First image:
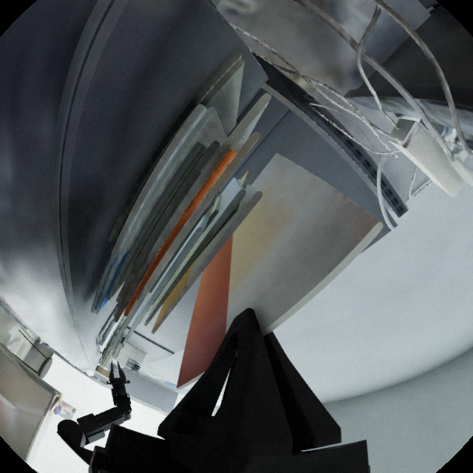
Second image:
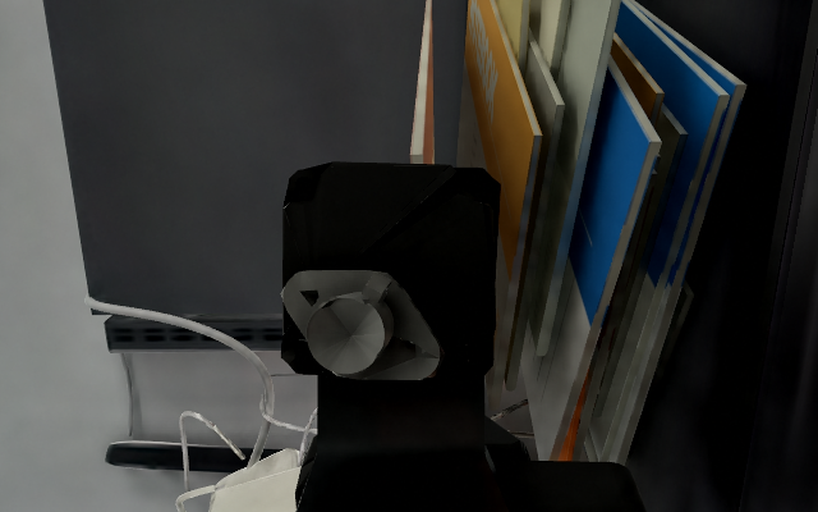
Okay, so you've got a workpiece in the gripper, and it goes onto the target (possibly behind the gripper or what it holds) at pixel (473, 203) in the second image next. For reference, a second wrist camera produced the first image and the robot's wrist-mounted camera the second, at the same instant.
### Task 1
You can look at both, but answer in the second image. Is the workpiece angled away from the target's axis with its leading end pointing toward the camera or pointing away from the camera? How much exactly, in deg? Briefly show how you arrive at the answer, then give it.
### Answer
If it were straight, the workpiece would be seen about 87° from end-on
It's seen about 91° from end-on
Its back end leans 91 - 87 = 4° away from the camera, so its leading end points toward the camera
Final answer: 4 degrees toward
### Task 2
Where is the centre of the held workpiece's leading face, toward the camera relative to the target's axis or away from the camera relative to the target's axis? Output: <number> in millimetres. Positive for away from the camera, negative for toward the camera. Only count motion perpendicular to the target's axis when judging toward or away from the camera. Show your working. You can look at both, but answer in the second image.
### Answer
The second image: leading end at (432, 229), target at (473, 203)
The first image: leading end at (241, 236), target at (224, 214)
Let g be the gap along the axis, d the offset away from the second image's camera, and s the offset downward in the second image
s ≈ 12.9 mm
In the second image it looks 20.1 mm out along the axis: 0.99 g + 0.12 d = 20.1
In the first image it looks 7.3 mm across the axis (down is positive): -0.73 d - 0.68 s = 7.3
Solving: g = 23.0 mm, d = -22.0 mm
Final answer: -22.0
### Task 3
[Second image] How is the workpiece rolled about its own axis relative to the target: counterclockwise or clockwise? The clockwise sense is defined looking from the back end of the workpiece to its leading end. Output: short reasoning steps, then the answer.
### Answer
Across its leading end, its midline runs from (429, 44) to (434, 366)
Matched to the target, that would run from (428, 56) to (434, 346)
So it's rolled about 10° counterclockwise
Final answer: counterclockwise
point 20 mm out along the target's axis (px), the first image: (239, 225)
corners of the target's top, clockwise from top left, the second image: (463, 49), (508, 274), (488, 410), (456, 165)
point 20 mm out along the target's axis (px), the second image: (435, 203)
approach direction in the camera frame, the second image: [1.00, -0.01, 0.01]
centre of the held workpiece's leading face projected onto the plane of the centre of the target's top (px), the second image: (479, 228)
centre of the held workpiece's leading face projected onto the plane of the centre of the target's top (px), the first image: (222, 222)
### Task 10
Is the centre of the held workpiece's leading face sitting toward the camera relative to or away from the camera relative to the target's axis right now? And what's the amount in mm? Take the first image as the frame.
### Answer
24.4 mm toward
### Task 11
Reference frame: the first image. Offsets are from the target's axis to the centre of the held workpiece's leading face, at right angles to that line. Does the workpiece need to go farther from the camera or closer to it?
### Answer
Farther from the camera, by 24.4 mm.
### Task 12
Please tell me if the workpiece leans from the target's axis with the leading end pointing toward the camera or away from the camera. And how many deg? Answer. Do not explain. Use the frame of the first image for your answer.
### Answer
2 degrees toward
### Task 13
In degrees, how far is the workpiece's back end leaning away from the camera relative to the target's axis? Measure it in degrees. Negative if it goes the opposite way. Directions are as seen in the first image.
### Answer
2
